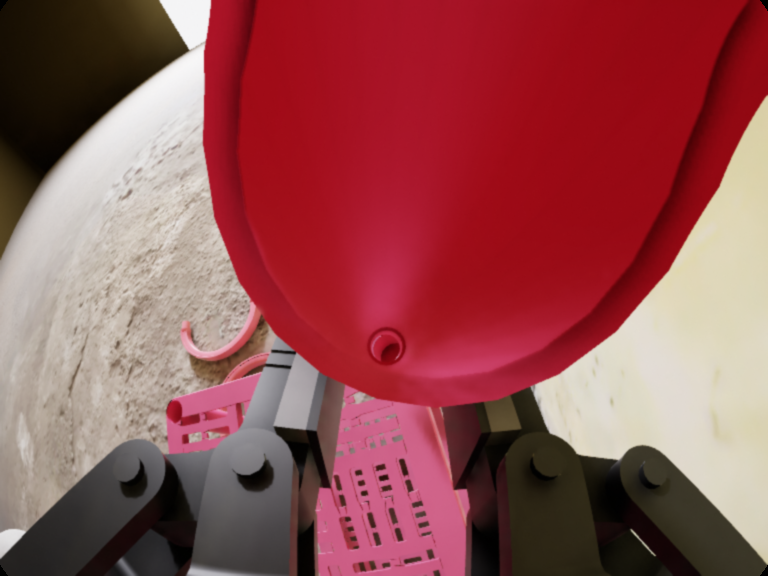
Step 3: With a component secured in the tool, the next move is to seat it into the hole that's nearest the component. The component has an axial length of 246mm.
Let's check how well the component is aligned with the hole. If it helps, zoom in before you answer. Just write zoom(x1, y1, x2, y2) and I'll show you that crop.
zoom(300, 290, 420, 410)
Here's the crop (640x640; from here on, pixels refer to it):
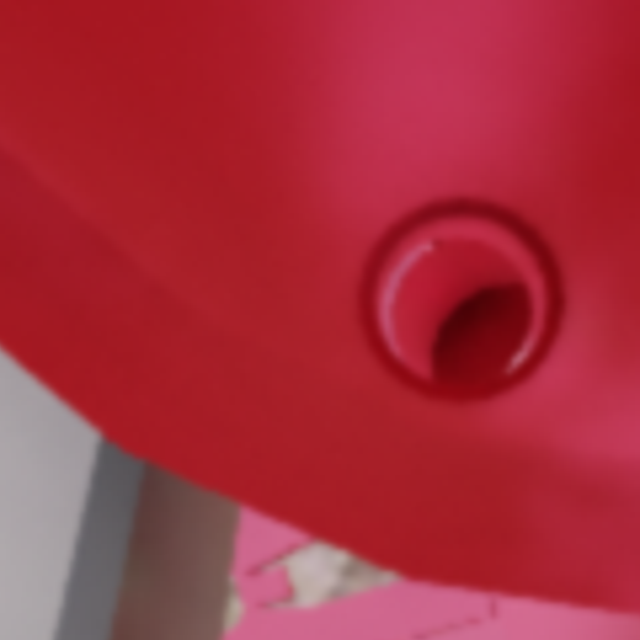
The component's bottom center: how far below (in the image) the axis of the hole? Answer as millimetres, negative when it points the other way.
4.0
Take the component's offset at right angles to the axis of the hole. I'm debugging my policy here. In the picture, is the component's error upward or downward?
Downward
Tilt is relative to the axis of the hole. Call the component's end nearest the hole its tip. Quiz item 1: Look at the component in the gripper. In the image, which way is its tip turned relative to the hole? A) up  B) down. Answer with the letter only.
A
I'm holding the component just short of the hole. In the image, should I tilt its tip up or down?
Down
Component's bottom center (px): (457, 311)
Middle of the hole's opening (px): (472, 312)
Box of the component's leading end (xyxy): [381, 236, 532, 387]
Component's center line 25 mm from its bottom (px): (461, 300)
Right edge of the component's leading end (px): (532, 307)
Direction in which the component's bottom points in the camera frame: [-0.01, 0.23, 0.97]
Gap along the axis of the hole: 13.2 mm
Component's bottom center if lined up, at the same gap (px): (448, 280)
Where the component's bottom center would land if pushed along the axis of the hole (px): (480, 341)
